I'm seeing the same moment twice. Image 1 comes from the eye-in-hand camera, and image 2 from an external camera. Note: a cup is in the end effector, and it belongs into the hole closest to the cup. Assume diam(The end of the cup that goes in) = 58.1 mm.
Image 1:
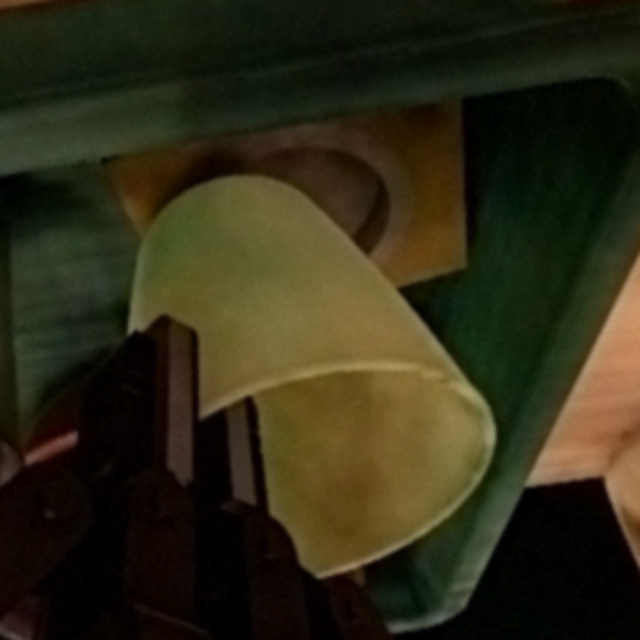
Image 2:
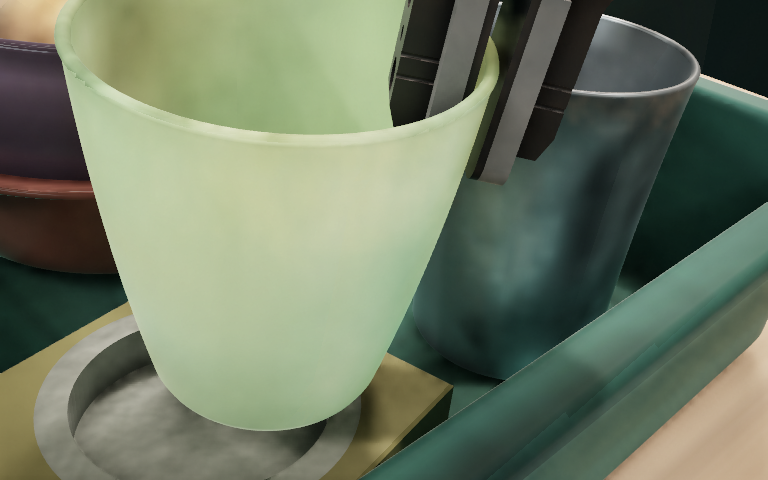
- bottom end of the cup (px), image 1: (230, 251)
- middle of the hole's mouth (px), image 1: (289, 230)
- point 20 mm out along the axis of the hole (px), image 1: (305, 279)
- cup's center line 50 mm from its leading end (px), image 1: (273, 380)
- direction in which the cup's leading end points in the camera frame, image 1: [-0.16, -0.68, 0.71]
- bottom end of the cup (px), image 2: (267, 348)
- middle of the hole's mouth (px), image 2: (203, 394)
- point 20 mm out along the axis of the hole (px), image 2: (202, 325)
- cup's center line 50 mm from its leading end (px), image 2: (277, 174)
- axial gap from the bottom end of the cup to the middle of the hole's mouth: 4.7 mm
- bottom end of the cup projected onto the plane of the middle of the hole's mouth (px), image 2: (267, 363)
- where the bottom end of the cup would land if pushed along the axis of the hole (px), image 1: (227, 240)

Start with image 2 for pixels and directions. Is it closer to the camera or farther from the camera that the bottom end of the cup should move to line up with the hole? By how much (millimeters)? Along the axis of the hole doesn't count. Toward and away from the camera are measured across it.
closer, 10.9 mm

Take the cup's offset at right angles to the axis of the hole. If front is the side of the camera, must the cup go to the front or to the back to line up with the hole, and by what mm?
To the front, 10.9 mm.

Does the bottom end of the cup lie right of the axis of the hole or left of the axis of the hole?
right

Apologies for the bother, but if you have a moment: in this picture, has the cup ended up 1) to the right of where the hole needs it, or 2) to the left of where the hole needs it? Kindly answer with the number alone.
1

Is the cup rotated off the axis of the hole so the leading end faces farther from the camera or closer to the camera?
farther

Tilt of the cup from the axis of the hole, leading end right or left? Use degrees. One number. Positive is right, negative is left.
-1
